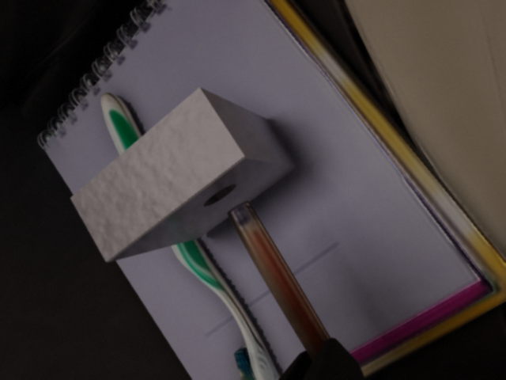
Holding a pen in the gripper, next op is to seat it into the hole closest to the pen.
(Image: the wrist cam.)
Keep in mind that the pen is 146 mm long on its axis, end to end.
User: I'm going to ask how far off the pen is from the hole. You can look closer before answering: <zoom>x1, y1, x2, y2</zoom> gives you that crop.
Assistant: <zoom>180, 140, 320, 280</zoom>
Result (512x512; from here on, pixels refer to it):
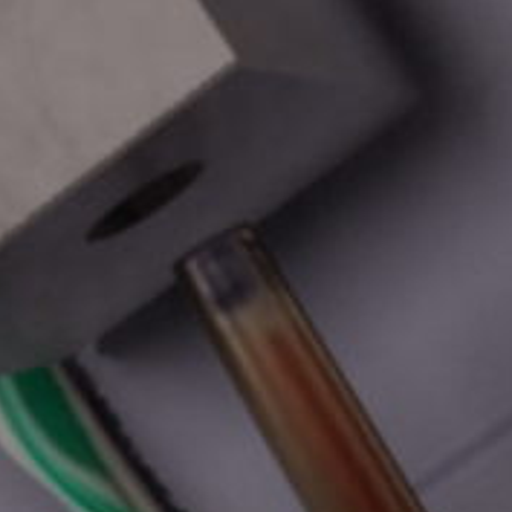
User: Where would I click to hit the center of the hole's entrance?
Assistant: [145, 202]
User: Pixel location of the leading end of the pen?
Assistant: [209, 245]
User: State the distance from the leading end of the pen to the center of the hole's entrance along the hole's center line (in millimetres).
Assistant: 7.8 mm
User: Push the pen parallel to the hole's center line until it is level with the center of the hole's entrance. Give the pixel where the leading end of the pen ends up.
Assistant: [168, 181]
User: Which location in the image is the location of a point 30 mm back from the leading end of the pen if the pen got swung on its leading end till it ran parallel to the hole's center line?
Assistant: [373, 502]
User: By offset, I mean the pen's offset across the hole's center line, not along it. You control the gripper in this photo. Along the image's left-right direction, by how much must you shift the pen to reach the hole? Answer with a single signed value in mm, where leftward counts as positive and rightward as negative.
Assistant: +3.1 mm
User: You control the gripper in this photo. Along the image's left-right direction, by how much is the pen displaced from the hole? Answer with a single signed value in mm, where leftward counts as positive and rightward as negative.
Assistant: -3.1 mm
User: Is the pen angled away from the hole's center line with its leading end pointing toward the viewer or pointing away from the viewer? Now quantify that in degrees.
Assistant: Away, 1°
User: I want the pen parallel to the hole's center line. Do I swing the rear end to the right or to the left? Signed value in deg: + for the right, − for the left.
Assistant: 2
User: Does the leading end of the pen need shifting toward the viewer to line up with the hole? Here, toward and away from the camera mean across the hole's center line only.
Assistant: No
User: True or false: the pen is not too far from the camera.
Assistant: True
